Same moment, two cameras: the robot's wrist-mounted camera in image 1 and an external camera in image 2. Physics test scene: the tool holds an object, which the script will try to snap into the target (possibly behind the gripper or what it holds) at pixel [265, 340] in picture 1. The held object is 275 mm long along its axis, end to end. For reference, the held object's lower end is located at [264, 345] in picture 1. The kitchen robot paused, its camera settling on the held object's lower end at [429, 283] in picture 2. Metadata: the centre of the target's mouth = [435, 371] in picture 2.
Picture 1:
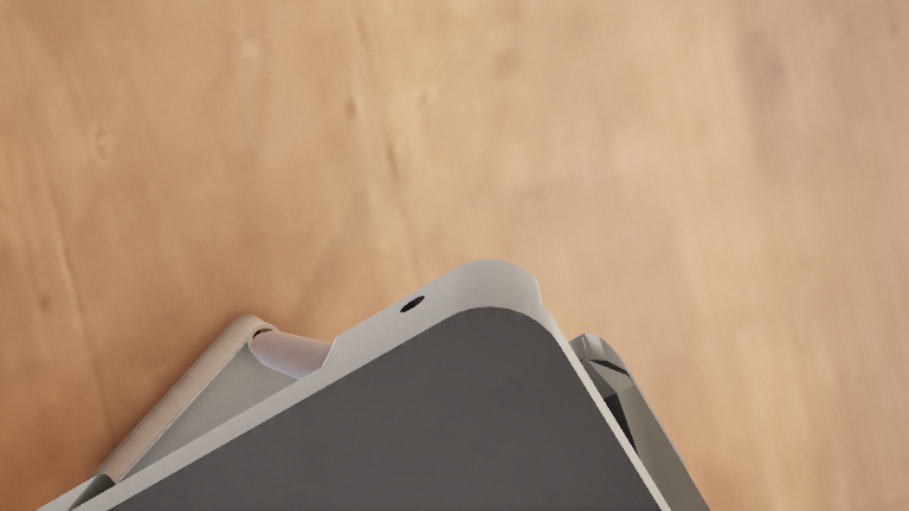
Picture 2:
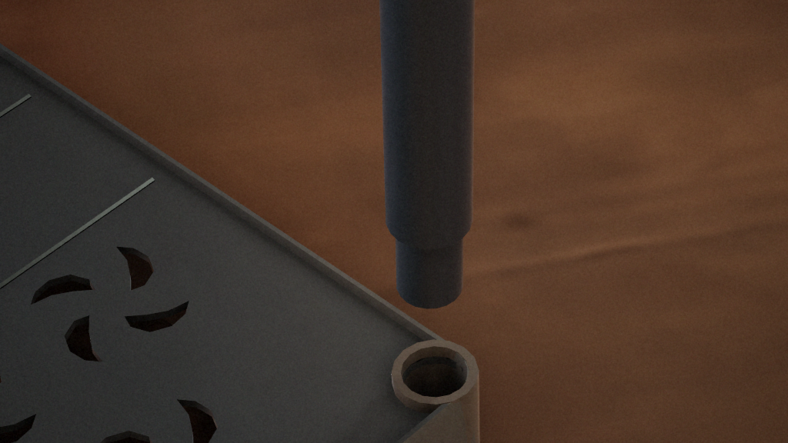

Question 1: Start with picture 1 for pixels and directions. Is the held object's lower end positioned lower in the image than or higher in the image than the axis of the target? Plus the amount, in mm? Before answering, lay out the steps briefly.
Leading end at [264, 345], target at [265, 340]
Gap along the axis ≈ 20.2 mm
Pushed straight in, it lands at [257, 342]
Its miss has a component of 1.2 px toward the bottom of the picture
Scale that way ≈ 2.07 px/mm
Offset = 1.2 / 2.07 = 0.6 mm
=> lower, 0.6 mm

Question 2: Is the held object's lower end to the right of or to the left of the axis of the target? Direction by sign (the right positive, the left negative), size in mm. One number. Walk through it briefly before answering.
Leading end at [264, 345], target at [265, 340]
Gap along the axis ≈ 20.2 mm
Pushed straight in, it lands at [257, 342]
Its miss has a component of 8.1 px to the left
Scale that way ≈ 2.09 px/mm
Offset = 8.1 / 2.09 = 3.9 mm
=> -3.9

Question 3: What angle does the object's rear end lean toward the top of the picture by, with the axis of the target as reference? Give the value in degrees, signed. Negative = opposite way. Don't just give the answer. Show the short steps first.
Leading end at [264, 345]
50 mm back along its center line: [289, 354]
If it were straight, that would be at [285, 356]
The difference has a component of 2.2 px toward the top of the picture
At about 2.47 px/mm, that's 2.2 / 2.47 = 0.9 mm
Its rear end leans asin(0.9 / 50) = 1° that way, so its leading end points toward the bottom of the picture
=> 1
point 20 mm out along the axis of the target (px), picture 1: [273, 344]
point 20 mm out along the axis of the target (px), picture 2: [432, 299]
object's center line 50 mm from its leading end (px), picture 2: [427, 89]
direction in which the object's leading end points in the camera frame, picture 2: [0.02, 0.69, 0.73]
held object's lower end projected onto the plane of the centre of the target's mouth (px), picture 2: [432, 356]
